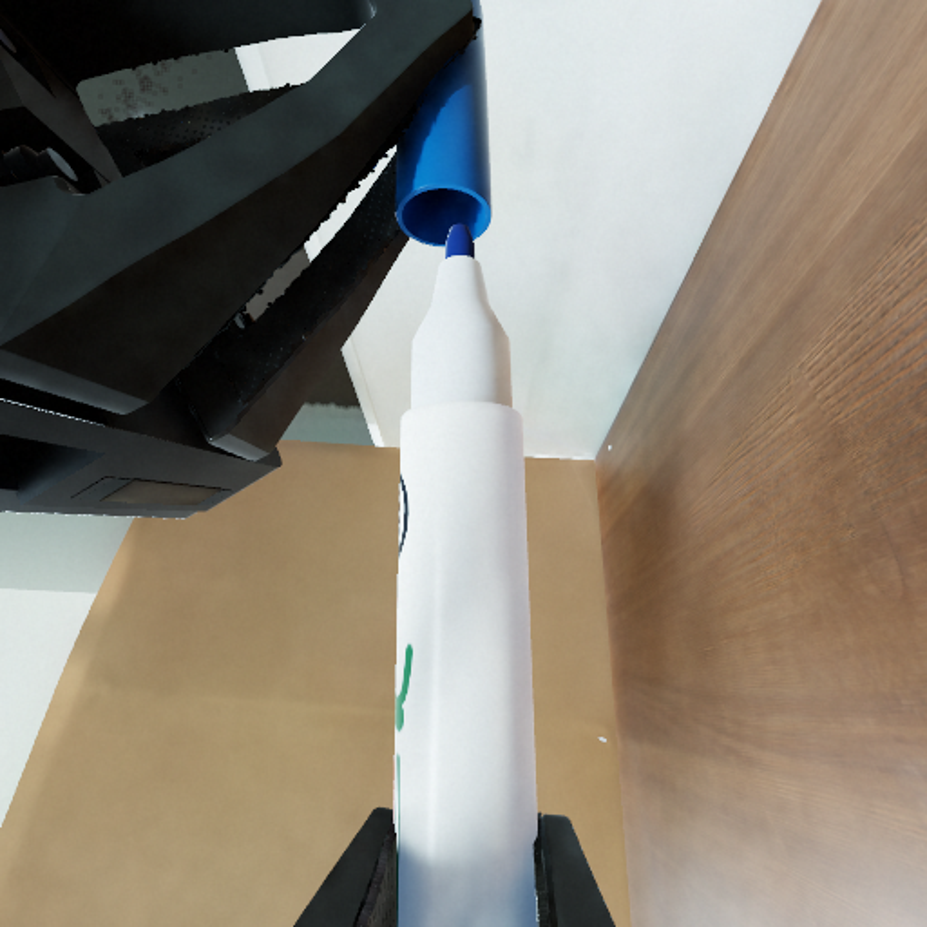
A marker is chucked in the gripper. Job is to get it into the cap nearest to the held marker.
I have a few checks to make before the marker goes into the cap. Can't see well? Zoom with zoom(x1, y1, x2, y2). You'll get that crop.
zoom(250, 0, 760, 510)
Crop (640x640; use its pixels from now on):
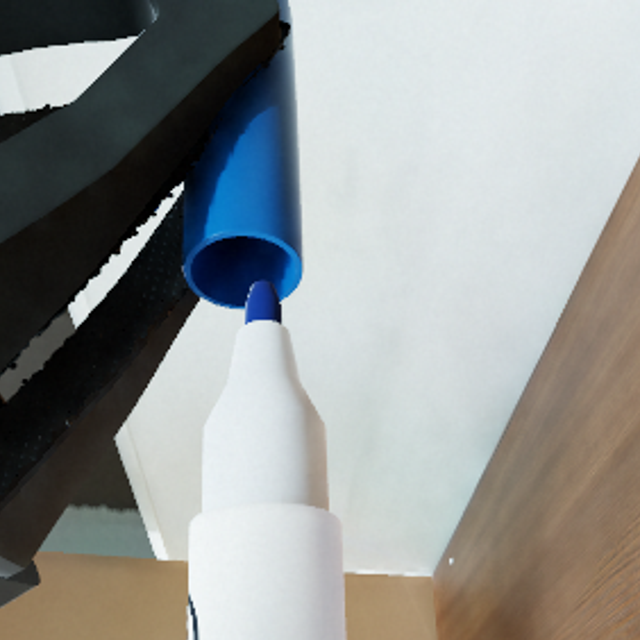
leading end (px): (263, 282)
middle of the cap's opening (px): (243, 274)
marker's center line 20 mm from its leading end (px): (264, 454)
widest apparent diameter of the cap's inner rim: 105 px
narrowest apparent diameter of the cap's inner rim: 69 px
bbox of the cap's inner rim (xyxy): [190, 236, 295, 306]
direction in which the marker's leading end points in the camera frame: [-0.01, -0.98, 0.17]
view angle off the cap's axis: 54°
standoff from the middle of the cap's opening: 8.0 mm
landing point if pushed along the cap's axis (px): (262, 217)

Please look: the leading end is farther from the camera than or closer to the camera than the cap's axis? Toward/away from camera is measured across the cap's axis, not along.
closer

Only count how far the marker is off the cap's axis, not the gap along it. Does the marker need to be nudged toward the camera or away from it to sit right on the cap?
Away from it

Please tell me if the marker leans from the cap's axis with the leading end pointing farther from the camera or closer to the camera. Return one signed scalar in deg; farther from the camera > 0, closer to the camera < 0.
1

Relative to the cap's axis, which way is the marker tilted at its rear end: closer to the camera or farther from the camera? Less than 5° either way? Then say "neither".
neither

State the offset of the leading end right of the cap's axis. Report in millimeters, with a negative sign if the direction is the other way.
2.3

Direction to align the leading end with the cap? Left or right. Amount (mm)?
2.3 mm left
